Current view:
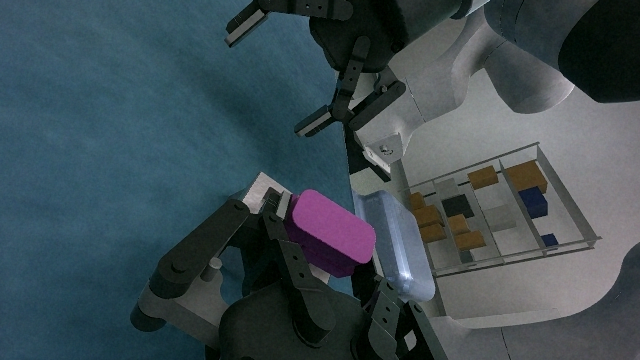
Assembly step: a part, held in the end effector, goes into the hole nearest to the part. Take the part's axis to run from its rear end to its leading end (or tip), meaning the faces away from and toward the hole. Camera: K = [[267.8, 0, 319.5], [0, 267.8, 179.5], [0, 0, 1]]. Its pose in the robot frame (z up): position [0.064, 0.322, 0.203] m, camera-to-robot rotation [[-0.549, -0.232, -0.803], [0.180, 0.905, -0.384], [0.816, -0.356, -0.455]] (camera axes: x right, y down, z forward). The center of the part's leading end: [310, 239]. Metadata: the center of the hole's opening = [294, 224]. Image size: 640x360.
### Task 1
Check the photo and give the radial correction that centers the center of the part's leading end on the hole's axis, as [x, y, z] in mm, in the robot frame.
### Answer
[5.1, -14.8, -2.0]
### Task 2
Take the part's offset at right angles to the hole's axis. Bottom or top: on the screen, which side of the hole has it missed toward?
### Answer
bottom
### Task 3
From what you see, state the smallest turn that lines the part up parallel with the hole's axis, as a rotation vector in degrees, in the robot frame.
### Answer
[1, -7, 0]
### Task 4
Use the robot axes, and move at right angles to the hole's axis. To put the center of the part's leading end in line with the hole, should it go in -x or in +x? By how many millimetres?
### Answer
5.1 mm +x
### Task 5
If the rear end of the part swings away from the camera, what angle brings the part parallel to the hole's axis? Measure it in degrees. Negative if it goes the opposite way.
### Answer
7
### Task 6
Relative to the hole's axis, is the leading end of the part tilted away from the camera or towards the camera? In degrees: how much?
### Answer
7 degrees away
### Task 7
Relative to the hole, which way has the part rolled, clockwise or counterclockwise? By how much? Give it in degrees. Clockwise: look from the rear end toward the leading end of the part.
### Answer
1 degree counterclockwise
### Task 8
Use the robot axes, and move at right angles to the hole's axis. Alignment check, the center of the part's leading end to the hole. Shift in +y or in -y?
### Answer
-y
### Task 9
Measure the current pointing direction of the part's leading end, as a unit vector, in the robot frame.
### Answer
[-0.49, -0.02, -0.87]
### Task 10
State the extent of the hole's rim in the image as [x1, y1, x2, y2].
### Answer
[250, 185, 332, 264]
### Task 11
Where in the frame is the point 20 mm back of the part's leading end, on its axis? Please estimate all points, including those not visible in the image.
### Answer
[323, 233]
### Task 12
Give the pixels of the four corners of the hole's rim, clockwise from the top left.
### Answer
[269, 185], [332, 229], [320, 264], [250, 218]
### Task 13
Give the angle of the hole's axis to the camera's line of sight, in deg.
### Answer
34
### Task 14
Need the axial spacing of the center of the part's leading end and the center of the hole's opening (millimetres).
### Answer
10.1
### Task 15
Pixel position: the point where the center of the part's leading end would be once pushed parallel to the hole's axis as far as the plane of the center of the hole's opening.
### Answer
[303, 243]
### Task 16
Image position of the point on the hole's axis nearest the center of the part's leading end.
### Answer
[301, 220]
